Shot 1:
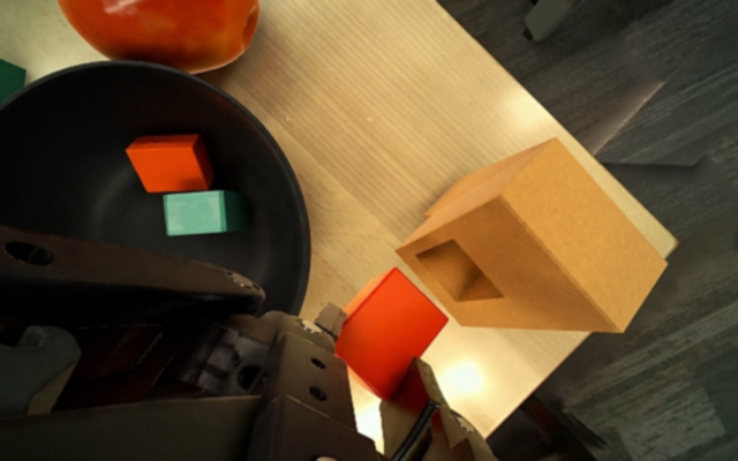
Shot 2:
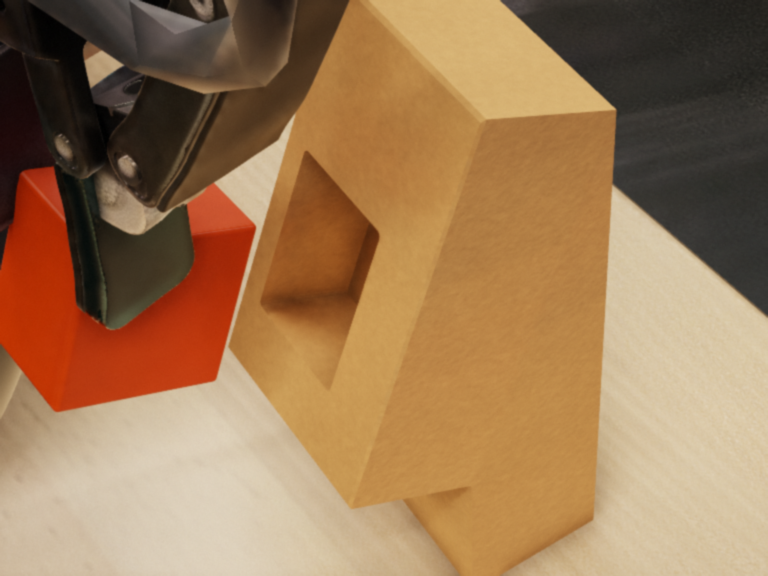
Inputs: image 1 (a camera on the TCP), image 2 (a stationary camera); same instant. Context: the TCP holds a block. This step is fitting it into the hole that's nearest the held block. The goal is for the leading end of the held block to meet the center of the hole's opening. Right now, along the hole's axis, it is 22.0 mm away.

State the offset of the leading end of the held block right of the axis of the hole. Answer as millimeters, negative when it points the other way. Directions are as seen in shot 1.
-8
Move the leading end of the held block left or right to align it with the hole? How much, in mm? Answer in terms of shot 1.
right, 8 mm
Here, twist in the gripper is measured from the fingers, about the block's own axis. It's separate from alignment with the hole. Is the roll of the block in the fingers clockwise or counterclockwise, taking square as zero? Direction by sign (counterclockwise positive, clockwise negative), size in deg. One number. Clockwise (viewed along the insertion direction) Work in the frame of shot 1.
-3
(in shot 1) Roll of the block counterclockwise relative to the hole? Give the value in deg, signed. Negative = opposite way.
+2
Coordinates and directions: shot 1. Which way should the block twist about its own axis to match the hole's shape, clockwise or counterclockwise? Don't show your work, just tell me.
clockwise
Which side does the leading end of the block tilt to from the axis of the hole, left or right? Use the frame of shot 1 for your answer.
left
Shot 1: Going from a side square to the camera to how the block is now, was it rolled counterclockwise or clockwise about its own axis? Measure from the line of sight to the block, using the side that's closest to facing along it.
clockwise
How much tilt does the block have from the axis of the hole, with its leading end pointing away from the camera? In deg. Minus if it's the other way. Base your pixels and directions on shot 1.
-1
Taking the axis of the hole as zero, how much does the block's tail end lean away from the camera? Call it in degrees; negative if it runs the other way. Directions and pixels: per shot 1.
+1
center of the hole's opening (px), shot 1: [454, 274]
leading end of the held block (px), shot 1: [406, 296]
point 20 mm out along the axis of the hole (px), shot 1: [423, 307]
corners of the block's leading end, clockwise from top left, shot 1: [371, 278], [396, 265], [451, 319], [414, 321]
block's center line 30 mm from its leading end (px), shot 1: [356, 355]
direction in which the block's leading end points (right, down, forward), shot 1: [0.66, -0.67, 0.35]
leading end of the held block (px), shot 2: [201, 266]
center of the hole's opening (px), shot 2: [317, 271]
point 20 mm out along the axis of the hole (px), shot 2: [229, 281]
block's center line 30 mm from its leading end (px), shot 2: [65, 287]
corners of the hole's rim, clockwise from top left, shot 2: [305, 148], [381, 234], [329, 393], [259, 304]
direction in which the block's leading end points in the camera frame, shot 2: [0.78, -0.14, 0.60]
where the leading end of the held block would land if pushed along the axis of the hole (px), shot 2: [297, 255]
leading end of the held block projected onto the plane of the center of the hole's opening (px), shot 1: [441, 261]
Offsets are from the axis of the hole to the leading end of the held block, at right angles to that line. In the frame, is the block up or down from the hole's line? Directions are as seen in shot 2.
It's up from the line in the frame.
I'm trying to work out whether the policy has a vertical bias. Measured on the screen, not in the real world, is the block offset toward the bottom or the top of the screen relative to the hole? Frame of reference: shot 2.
Top
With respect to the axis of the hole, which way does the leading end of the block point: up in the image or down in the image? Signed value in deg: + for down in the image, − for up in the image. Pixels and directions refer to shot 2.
-2
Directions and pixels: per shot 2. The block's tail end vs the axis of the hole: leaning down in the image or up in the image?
down
